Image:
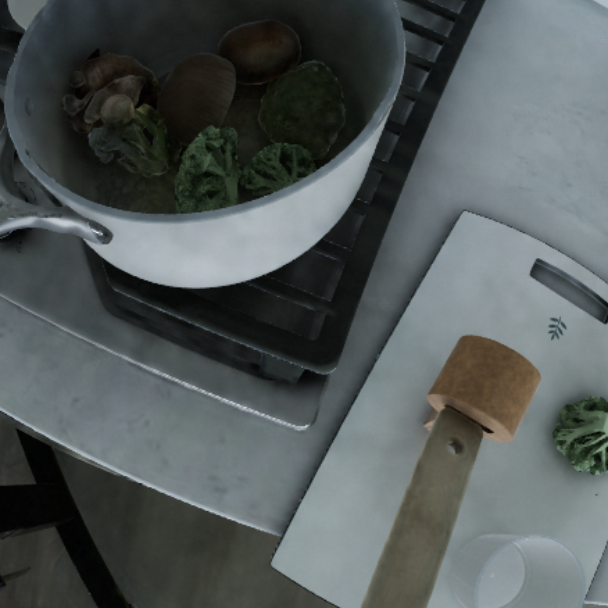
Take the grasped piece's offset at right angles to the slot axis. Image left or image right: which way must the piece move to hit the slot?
Image right

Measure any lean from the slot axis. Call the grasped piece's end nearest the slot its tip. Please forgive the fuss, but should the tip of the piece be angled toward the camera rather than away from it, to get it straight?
Yes

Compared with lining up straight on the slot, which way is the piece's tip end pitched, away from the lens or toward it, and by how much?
Away from the lens, 23°

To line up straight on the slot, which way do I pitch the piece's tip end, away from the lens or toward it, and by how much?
Toward the lens, 23°

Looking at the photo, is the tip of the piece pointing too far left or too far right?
It's pointing too far left.
